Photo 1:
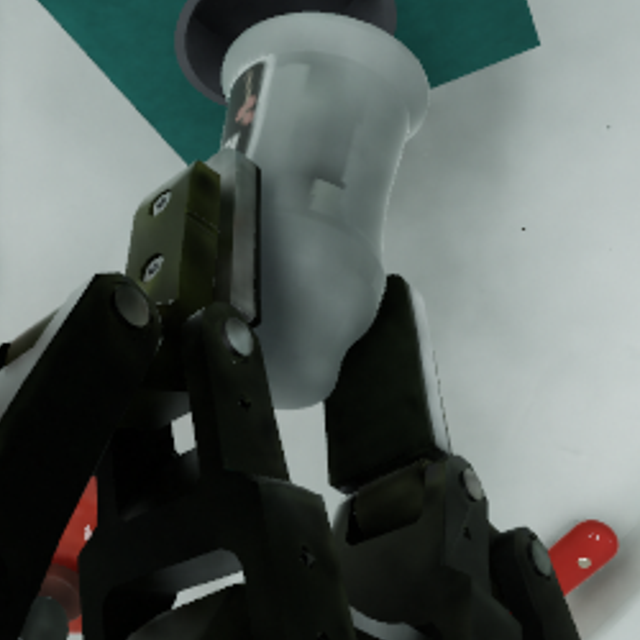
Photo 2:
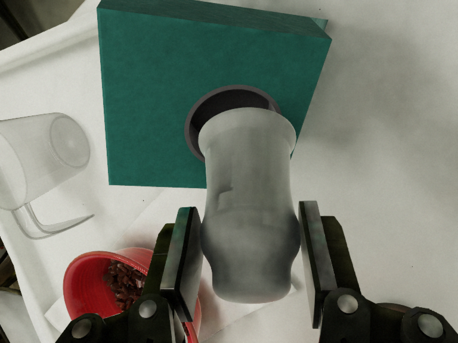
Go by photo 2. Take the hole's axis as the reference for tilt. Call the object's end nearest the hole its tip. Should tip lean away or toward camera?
away
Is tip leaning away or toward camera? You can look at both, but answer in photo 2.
toward
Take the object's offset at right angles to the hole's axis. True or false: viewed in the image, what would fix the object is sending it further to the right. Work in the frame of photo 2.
False
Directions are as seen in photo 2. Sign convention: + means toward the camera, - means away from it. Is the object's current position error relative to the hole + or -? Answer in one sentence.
The error is +.
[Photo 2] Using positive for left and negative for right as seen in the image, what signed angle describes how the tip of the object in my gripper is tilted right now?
-11°
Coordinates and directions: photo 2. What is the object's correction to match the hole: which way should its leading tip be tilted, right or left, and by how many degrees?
Left, 11 degrees
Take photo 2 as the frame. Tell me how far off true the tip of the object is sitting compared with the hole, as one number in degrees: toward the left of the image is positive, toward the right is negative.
-11°
